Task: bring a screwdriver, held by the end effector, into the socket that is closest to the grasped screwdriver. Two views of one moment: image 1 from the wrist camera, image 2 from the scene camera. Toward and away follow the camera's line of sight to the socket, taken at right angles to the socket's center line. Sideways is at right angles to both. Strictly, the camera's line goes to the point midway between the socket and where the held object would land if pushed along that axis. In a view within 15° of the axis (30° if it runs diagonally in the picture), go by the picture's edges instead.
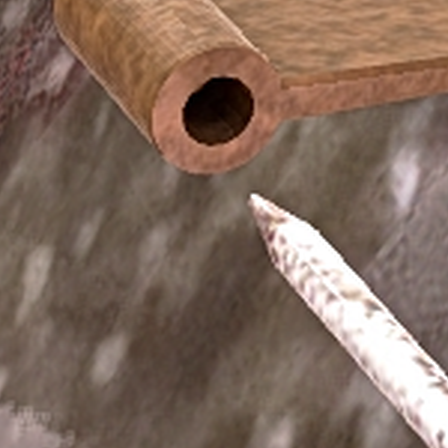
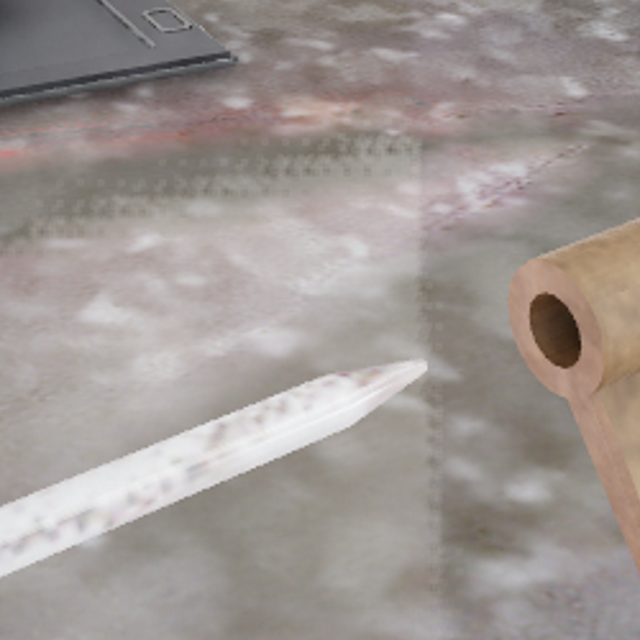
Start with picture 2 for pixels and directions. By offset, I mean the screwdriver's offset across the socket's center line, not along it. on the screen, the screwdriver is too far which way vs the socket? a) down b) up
b
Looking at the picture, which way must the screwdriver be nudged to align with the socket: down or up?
Down
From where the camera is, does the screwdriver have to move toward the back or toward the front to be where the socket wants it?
front
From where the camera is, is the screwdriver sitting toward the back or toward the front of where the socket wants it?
back
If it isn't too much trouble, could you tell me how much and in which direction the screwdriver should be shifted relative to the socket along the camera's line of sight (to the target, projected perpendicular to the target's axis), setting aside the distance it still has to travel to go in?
3.0 mm toward the camera
